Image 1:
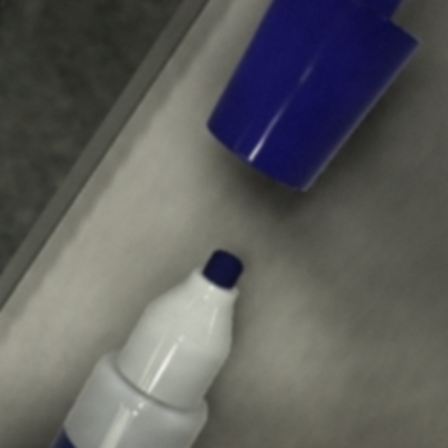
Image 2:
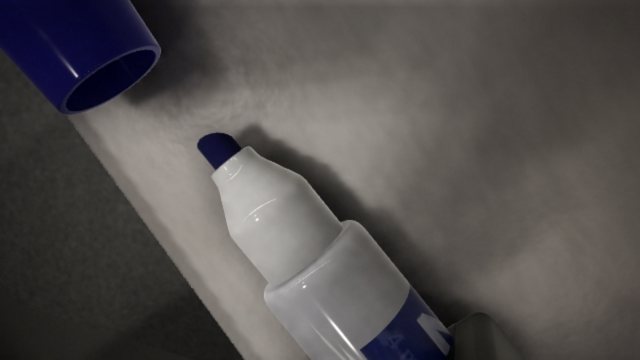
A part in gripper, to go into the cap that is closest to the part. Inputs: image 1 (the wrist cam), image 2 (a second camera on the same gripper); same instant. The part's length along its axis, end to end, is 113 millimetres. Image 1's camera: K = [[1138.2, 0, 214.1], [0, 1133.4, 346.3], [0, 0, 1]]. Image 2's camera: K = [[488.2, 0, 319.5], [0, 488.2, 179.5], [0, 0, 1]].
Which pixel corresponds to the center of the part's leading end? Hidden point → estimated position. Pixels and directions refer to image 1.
(233, 252)
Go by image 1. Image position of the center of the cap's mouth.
(256, 156)
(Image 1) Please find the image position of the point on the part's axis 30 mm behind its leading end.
(129, 430)
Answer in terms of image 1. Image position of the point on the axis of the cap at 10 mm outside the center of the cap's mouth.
(214, 220)
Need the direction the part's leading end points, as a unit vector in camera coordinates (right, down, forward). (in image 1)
[0.49, -0.82, -0.30]
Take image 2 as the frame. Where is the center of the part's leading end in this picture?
(204, 136)
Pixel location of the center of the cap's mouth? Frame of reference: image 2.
(112, 81)
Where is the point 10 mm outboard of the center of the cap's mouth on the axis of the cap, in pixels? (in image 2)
(159, 141)
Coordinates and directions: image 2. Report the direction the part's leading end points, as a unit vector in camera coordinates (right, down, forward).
[-0.63, -0.78, -0.06]
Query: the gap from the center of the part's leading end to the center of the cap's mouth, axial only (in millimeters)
12.9 mm
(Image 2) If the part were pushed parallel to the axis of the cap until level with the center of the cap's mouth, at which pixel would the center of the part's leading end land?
(145, 58)
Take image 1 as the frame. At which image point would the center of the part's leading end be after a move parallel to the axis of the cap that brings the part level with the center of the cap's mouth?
(286, 172)
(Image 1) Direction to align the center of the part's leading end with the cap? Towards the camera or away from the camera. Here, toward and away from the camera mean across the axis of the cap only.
towards
